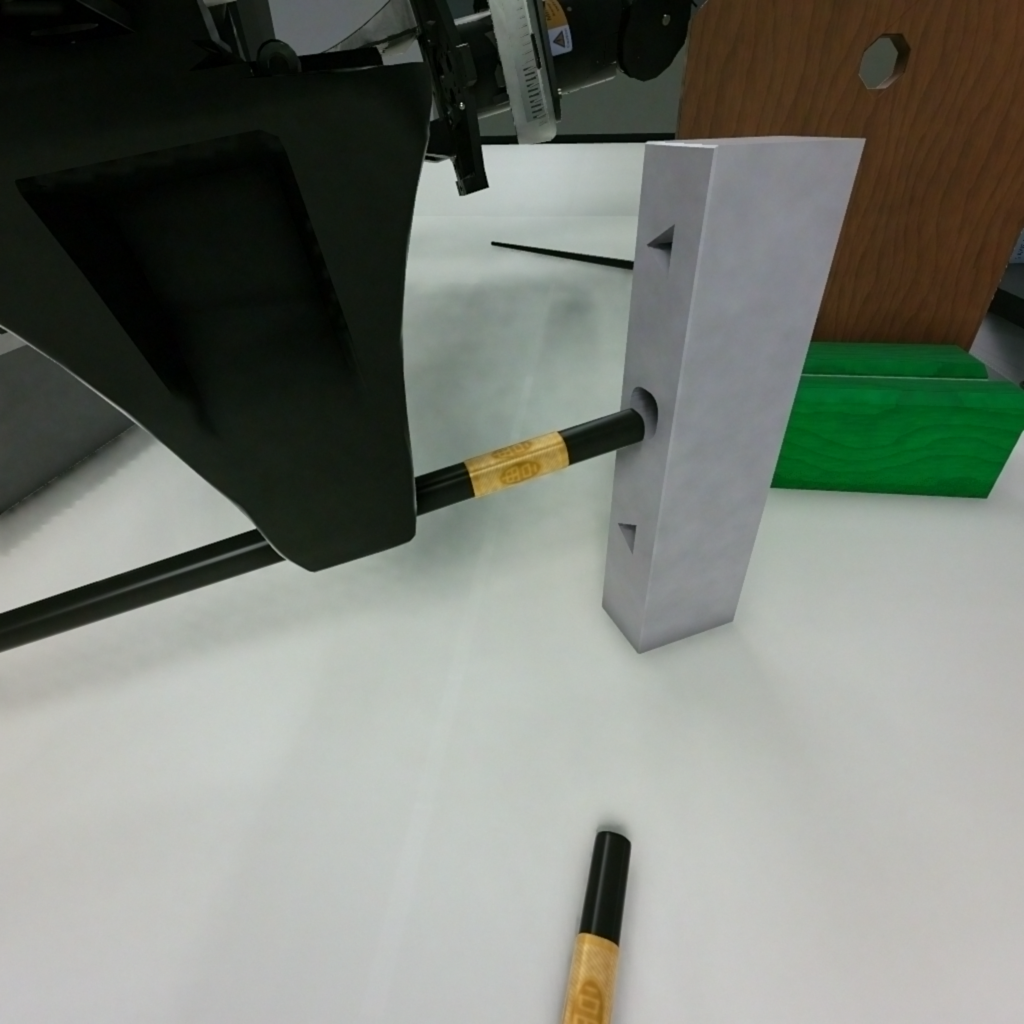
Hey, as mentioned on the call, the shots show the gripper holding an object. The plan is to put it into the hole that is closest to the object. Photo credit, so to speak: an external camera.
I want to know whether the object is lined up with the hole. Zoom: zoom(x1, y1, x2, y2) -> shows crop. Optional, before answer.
zoom(510, 300, 710, 500)
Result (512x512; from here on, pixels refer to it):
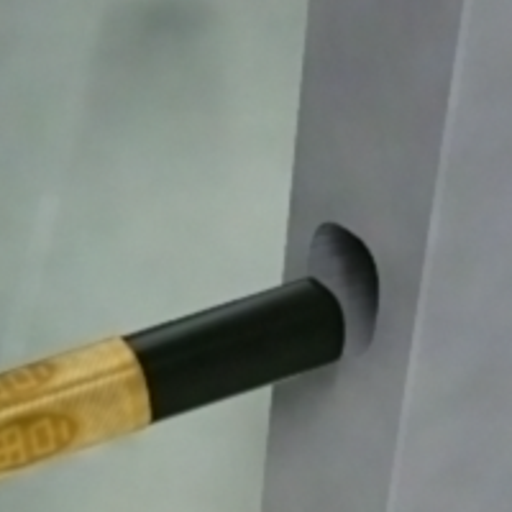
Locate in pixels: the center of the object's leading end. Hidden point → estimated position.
(330, 316)
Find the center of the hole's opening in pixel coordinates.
(341, 289)
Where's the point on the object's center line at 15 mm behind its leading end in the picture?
(158, 373)
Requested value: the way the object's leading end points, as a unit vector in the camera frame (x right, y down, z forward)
[0.94, -0.32, 0.15]
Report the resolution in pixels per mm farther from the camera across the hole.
6.7
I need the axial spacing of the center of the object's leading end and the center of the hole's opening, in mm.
1.7 mm
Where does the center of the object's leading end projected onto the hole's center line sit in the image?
(323, 293)
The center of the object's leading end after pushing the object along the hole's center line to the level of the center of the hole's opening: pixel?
(348, 313)
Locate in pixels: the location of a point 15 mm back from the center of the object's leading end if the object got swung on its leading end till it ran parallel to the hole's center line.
(163, 352)
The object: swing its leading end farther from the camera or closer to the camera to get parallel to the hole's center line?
farther
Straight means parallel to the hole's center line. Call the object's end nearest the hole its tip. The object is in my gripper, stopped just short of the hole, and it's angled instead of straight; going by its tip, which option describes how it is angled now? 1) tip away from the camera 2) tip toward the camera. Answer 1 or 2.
2
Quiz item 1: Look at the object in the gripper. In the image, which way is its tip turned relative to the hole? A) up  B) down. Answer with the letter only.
A
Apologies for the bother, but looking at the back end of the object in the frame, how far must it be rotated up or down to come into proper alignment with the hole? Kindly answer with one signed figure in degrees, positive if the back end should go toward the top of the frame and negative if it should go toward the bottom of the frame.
+6°
